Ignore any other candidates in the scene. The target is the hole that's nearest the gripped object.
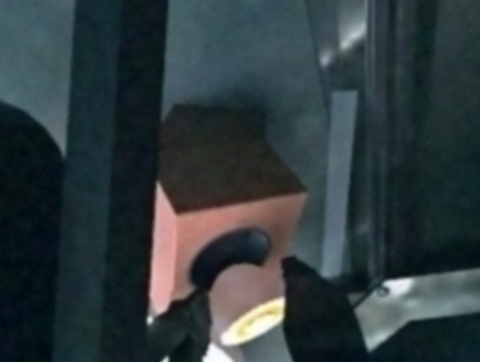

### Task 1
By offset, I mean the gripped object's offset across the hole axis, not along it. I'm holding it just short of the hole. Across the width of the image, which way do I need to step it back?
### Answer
To the right.
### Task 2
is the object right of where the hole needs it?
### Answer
no
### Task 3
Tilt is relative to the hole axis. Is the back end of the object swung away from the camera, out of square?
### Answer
Yes
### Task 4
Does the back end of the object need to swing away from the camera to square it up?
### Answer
No
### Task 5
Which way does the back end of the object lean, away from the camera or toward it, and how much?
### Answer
Away from the camera, 8.7 degrees.
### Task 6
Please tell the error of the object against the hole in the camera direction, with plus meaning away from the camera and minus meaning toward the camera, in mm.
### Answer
+4 mm
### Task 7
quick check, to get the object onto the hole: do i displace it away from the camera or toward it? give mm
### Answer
toward the camera, 4 mm
